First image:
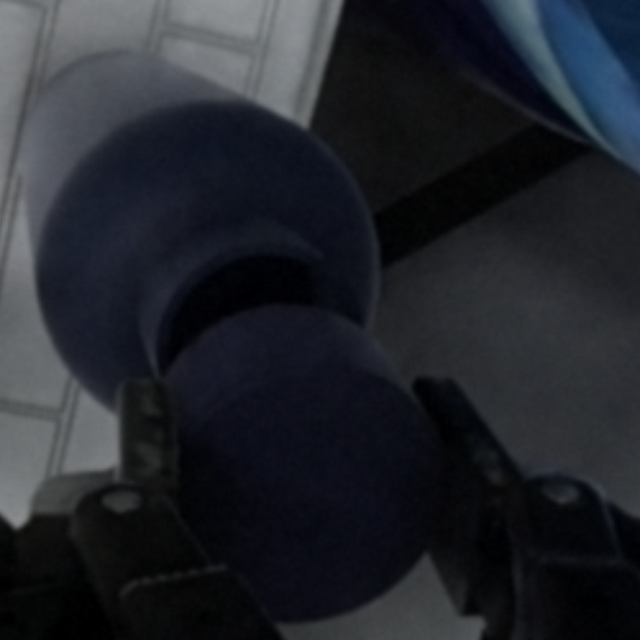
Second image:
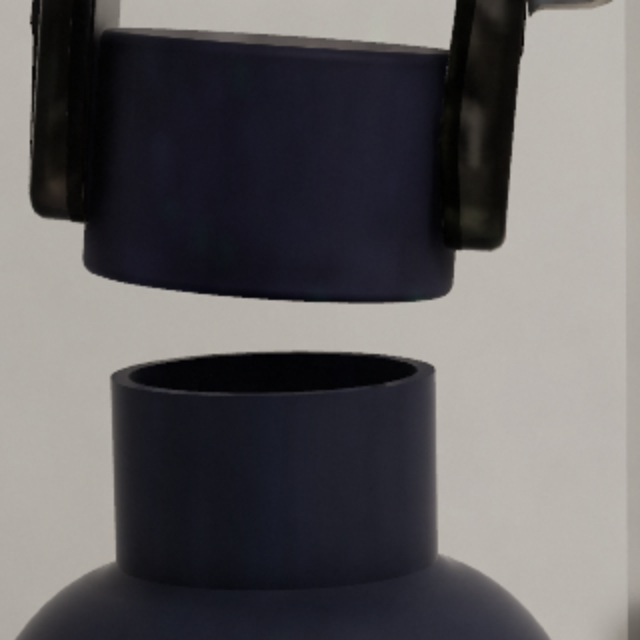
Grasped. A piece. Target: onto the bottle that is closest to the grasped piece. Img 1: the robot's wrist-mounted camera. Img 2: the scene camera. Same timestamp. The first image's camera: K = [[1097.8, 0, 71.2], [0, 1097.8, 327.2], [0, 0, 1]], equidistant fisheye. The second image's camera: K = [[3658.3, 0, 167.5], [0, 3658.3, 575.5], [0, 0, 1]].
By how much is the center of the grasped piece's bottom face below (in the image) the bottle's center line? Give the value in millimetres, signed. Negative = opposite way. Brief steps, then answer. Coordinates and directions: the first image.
Leading end at [278, 425], bottle at [262, 348]
Gap along the axis ≈ 9.0 mm
Pushed straight on, it lands at [266, 404]
Its miss has a component of 56.7 px down in the image
Scale that way ≈ 5.53 px/mm
Offset = 56.7 / 5.53 = 10.3 mm
Final answer: 10.3

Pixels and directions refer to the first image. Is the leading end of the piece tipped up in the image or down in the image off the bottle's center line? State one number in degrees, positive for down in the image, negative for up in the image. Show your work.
Leading end at [278, 425]
20 mm back along its center line: [299, 481]
If it were straight, that would be at [311, 478]
The difference has a component of 2.9 px down in the image
At about 6.11 px/mm, that's 2.9 / 6.11 = 0.5 mm
Its rear end leans asin(0.5 / 20) = 1° that way, so its leading end points up in the image
Final answer: -1

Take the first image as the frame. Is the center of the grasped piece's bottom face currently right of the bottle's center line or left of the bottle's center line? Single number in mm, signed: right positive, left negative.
1.3
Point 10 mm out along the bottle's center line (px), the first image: [276, 368]
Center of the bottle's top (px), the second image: [272, 372]
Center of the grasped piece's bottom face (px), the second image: [266, 282]
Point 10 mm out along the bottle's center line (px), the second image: [270, 283]
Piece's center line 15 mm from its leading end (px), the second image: [276, 150]
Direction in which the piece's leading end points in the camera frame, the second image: [-0.06, 0.98, 0.17]
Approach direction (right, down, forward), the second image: [0.03, 0.98, 0.19]
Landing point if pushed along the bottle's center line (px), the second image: [268, 360]
